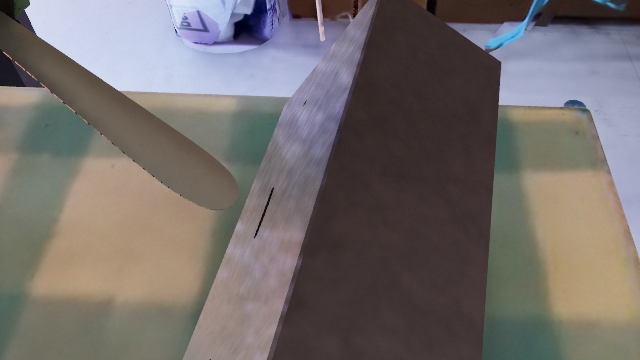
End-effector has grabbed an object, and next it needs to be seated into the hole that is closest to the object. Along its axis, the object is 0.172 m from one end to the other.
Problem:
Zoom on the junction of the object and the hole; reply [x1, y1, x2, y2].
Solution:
[0, 0, 360, 360]
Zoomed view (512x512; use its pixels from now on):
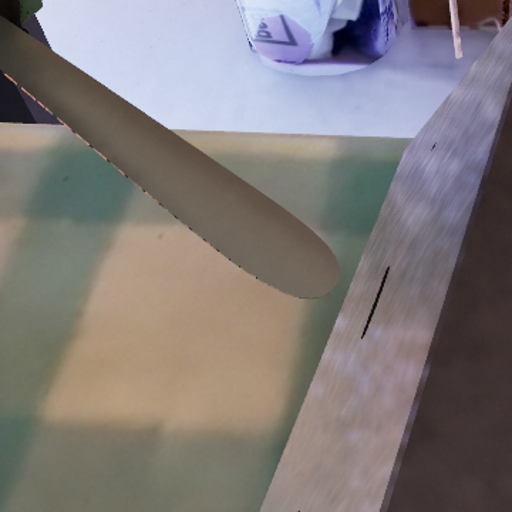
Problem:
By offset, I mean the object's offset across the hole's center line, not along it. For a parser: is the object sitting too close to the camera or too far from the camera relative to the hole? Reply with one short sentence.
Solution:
It is too far from the camera.
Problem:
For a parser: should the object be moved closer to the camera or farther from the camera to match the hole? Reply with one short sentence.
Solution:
It should be moved closer to the camera.
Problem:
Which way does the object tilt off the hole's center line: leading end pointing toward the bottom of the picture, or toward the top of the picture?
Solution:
down
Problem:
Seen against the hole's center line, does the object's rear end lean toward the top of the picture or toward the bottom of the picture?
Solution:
up
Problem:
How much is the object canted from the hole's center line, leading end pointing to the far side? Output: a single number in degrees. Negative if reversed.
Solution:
-12
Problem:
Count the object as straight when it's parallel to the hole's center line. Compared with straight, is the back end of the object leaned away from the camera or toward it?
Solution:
Away from the camera
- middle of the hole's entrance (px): [376, 300]
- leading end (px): [333, 287]
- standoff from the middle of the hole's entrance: 8 mm
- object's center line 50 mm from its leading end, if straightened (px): [64, 147]
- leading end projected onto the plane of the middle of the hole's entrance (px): [370, 306]
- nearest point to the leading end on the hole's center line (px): [339, 280]
